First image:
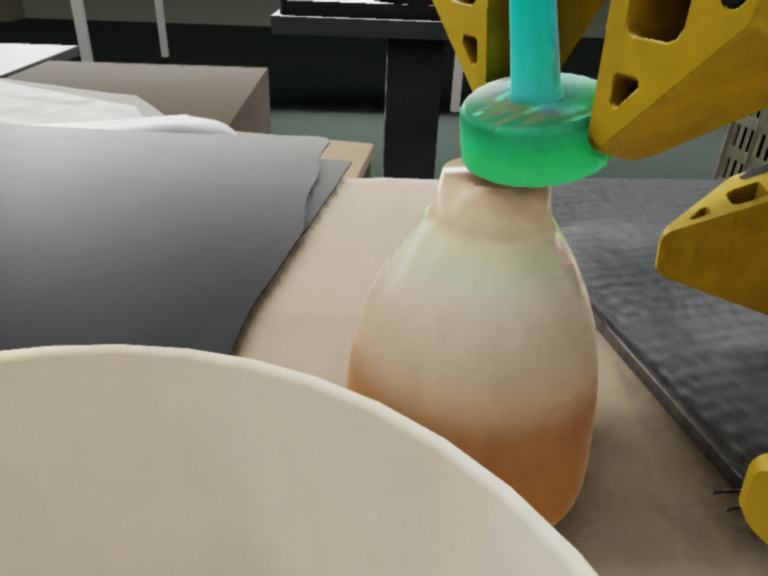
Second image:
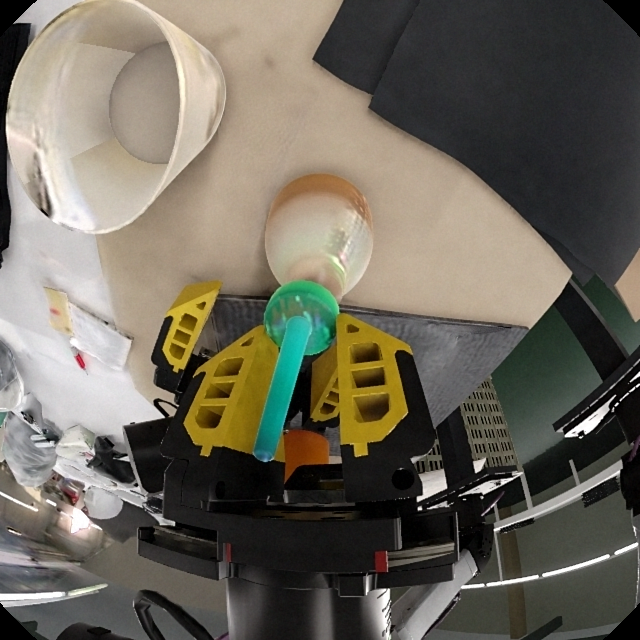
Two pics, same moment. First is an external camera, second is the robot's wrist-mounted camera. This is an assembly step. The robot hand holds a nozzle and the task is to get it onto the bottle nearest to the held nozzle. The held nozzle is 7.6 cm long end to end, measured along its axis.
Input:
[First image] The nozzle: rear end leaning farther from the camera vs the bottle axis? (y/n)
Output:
no

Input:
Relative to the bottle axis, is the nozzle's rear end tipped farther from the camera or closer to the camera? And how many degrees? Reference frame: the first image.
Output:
closer, 11 degrees

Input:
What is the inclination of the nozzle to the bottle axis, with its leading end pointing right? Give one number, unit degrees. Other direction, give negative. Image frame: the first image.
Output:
8

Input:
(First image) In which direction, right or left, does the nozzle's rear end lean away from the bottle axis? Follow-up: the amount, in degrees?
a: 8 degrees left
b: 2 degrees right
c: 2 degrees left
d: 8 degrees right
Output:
a

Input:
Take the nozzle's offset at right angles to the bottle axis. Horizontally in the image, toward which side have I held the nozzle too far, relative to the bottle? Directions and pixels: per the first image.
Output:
The right.

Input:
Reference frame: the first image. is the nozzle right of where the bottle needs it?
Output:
yes

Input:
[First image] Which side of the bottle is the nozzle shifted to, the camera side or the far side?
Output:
The camera side, 1.3 mm.

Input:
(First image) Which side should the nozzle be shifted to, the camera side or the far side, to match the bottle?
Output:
The far side, 1.3 mm.
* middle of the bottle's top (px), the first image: (495,172)
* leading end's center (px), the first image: (535,153)
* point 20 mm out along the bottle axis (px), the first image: (507,79)
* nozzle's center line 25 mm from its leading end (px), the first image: (536,34)
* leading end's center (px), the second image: (304,312)
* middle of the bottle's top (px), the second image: (315,294)
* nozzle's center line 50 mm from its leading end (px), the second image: (278,390)
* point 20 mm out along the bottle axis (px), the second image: (314,324)
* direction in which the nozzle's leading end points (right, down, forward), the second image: [0.11, -0.50, 0.86]
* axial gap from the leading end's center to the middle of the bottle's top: 5.5 mm
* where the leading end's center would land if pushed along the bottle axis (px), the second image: (304,304)
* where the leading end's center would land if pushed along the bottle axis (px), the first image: (531,177)

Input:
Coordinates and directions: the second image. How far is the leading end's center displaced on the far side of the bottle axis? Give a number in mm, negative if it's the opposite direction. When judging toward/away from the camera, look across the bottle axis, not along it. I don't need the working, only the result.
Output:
6.6

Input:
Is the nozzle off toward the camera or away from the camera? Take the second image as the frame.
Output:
away from the camera
